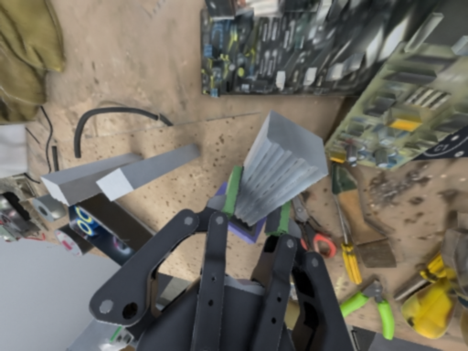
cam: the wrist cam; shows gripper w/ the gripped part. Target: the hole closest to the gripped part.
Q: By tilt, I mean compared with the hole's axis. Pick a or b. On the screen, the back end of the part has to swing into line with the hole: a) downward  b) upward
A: a
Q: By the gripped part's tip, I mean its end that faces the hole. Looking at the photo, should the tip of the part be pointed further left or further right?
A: It should be pointed further right.
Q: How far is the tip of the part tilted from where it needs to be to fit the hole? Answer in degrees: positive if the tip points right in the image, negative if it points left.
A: -2°
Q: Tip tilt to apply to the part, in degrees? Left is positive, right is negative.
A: -2°
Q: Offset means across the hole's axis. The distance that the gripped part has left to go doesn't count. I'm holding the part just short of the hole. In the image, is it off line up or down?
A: up
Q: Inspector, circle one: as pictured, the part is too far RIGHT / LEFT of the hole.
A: Left
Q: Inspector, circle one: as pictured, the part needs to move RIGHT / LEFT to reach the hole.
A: Right
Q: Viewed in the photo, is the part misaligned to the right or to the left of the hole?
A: Left
